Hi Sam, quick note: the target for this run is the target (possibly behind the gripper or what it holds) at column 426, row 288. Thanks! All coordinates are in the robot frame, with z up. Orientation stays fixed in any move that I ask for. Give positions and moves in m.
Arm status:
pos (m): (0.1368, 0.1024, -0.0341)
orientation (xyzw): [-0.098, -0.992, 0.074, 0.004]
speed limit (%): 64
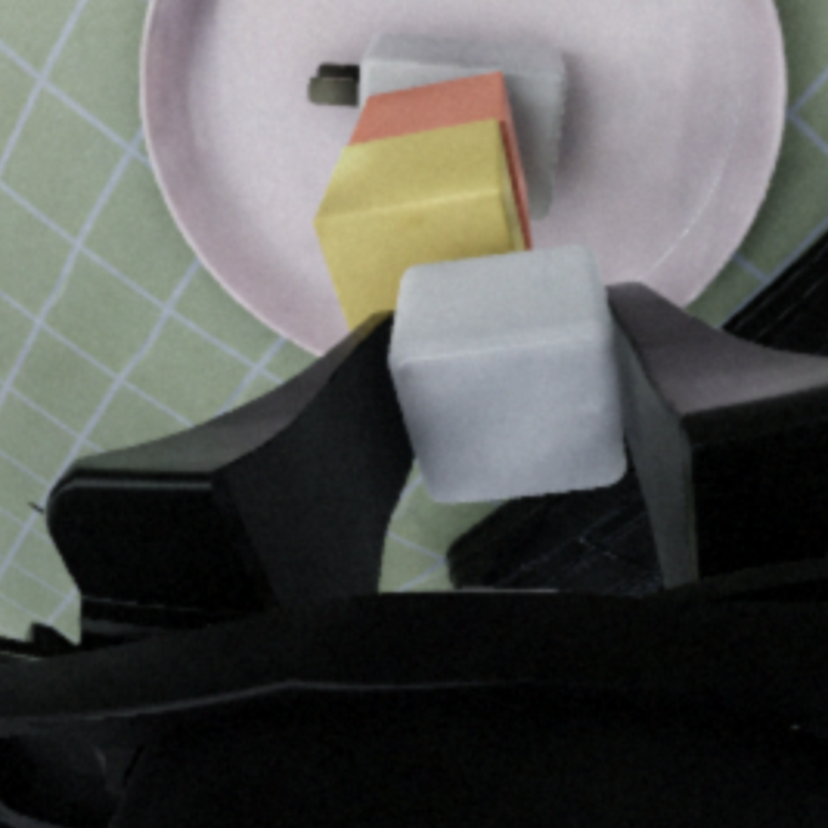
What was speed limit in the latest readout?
64%

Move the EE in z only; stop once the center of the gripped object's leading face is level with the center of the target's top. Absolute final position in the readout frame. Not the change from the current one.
(0.1368, 0.1024, -0.0381)

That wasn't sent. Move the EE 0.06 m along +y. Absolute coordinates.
(0.1368, 0.1624, -0.0341)
